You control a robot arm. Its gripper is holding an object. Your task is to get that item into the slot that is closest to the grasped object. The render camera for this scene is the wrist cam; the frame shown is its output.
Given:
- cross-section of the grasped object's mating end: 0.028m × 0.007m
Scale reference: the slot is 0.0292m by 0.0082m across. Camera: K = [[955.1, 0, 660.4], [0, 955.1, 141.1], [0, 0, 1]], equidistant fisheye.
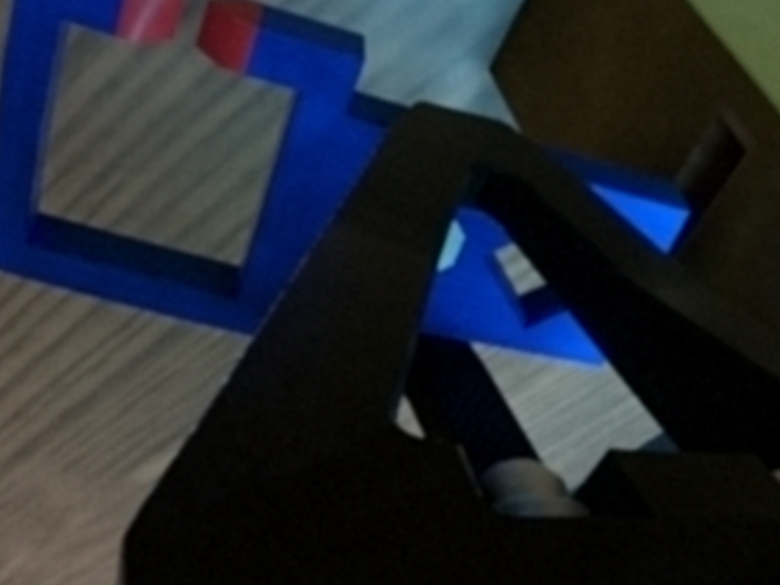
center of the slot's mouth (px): [680, 209]
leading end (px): [638, 278]
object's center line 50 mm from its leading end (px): [281, 189]
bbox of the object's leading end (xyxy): [591, 182, 691, 368]
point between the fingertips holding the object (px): [409, 217]
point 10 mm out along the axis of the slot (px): [626, 204]
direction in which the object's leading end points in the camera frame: [0.85, 0.26, 0.45]
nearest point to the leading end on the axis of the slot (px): [642, 205]
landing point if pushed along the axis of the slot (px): [676, 279]
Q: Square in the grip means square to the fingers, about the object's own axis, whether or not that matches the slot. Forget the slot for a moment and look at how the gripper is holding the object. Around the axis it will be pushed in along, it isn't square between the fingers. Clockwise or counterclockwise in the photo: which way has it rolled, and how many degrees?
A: counterclockwise, 7 degrees
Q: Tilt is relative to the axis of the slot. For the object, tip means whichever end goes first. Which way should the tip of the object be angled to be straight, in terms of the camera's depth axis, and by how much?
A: Away from the camera, 12°
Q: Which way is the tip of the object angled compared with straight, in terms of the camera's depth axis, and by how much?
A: Toward the camera, 12°
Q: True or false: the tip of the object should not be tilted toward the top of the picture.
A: False
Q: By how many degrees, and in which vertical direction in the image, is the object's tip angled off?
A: 10° down
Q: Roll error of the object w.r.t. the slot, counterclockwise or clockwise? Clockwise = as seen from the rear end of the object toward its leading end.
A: counterclockwise
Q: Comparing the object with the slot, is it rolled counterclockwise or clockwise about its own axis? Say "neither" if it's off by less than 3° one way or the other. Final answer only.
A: counterclockwise
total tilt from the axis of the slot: 15°
